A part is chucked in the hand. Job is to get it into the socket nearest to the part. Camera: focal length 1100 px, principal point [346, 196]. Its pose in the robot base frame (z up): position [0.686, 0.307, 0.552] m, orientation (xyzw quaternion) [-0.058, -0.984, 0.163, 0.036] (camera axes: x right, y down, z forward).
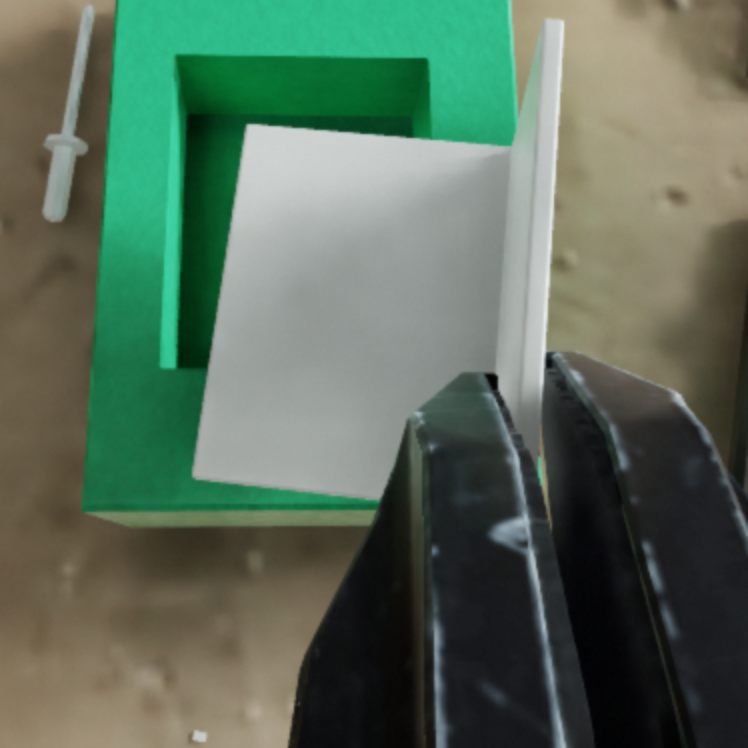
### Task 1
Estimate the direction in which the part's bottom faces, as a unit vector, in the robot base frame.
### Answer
[-0.10, 0.01, -0.99]
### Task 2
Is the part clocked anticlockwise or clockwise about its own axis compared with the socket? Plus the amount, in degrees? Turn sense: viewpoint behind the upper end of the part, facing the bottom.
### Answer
Clockwise, 7°
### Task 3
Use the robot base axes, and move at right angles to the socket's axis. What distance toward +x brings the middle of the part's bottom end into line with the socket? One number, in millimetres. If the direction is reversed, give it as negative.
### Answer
5.4
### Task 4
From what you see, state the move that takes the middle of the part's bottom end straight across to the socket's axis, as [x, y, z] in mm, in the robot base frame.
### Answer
[5.4, -17.5, 0.0]
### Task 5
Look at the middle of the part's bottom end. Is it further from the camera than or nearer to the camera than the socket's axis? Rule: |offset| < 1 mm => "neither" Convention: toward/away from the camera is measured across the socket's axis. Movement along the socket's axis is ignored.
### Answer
Nearer
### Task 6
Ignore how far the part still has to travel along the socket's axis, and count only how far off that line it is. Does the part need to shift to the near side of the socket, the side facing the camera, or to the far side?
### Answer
far
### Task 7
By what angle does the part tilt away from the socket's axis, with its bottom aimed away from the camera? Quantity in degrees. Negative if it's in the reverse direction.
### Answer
1
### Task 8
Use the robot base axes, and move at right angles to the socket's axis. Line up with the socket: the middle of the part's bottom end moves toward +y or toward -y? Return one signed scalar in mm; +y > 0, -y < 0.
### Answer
-17.5
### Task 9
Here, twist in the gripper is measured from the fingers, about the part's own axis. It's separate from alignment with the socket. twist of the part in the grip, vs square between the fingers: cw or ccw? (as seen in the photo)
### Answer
cw
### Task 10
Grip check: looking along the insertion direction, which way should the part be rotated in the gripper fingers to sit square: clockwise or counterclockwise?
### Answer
Counterclockwise
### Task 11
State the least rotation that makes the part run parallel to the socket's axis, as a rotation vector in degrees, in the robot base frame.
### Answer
[-1, -6, 0]
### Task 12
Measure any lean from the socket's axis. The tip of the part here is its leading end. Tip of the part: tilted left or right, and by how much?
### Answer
Right by 6°
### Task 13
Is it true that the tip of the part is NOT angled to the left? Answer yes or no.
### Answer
yes
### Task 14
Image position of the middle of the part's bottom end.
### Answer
[367, 309]
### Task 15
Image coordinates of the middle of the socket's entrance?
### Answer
[301, 204]
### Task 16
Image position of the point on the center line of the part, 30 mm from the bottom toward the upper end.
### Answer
[355, 233]
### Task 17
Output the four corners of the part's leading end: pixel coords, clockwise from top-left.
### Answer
[248, 129], [526, 153], [502, 515], [193, 479]
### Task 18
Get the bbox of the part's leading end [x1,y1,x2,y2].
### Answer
[193, 129, 526, 515]
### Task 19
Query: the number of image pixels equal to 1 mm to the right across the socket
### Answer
7.7
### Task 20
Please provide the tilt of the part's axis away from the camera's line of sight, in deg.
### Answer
13°
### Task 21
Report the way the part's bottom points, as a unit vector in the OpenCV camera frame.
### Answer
[0.05, 0.32, 0.94]
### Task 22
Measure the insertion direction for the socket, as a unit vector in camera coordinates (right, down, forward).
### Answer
[-0.05, 0.33, 0.94]
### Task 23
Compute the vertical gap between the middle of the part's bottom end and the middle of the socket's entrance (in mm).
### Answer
12.0 mm
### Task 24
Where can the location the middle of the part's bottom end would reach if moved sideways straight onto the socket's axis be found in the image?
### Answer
[302, 173]
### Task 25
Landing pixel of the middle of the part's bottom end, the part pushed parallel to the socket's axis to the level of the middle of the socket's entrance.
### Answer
[360, 331]
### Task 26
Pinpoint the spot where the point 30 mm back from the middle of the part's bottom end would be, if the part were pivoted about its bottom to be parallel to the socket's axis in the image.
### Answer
[390, 233]
